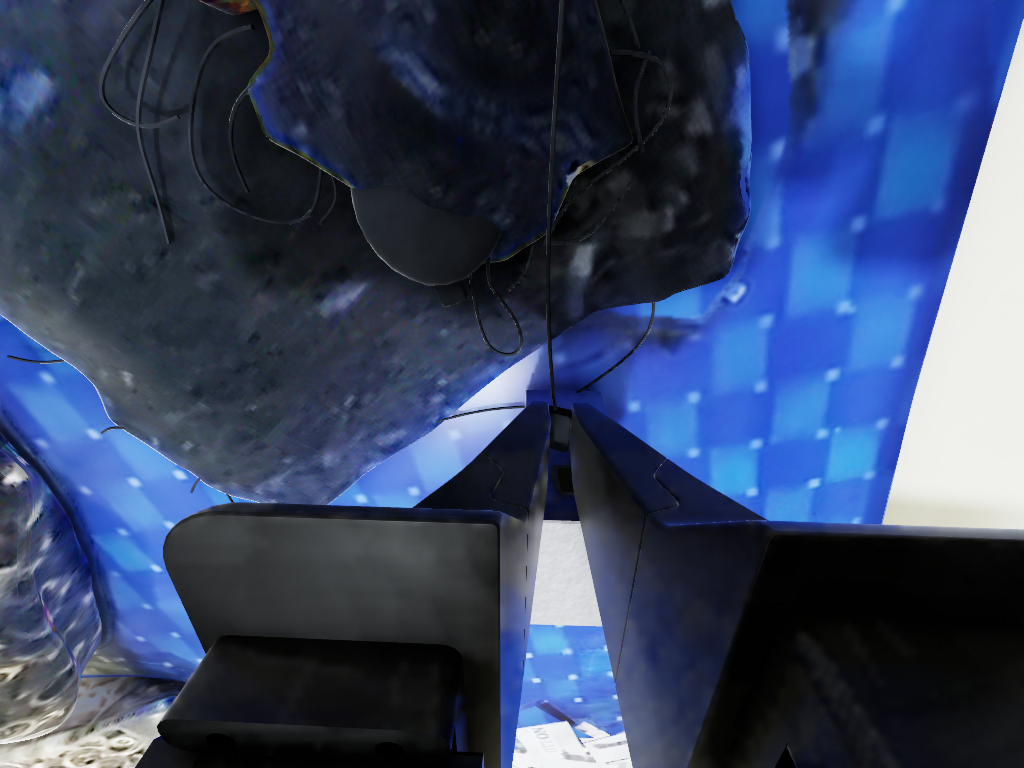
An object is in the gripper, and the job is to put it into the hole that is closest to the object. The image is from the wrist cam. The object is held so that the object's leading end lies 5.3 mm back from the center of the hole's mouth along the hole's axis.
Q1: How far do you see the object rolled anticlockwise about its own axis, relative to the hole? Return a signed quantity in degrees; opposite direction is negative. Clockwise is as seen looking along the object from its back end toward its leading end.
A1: -23.2

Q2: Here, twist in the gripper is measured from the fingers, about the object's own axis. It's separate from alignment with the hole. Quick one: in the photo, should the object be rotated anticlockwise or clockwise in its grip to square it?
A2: It should be rotated anticlockwise in its grip.

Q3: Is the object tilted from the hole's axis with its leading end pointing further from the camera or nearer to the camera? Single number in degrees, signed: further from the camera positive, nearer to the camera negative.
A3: -0.5

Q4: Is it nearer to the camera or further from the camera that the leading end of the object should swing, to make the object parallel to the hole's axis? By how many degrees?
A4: 0.5 degrees further

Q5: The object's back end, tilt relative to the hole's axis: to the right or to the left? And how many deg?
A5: 0.4 degrees left

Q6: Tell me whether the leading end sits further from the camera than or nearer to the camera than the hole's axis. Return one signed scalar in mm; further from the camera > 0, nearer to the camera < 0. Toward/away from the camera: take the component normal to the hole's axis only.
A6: 5.0

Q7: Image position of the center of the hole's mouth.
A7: (584, 480)

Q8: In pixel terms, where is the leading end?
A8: (556, 447)

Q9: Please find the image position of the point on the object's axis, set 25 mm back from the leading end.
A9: (562, 358)

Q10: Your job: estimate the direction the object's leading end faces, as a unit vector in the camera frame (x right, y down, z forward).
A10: [-0.01, 0.88, 0.47]

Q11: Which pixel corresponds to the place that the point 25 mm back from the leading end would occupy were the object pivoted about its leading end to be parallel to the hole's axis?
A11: (563, 359)

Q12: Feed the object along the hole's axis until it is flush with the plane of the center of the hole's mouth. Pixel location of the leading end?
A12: (555, 463)
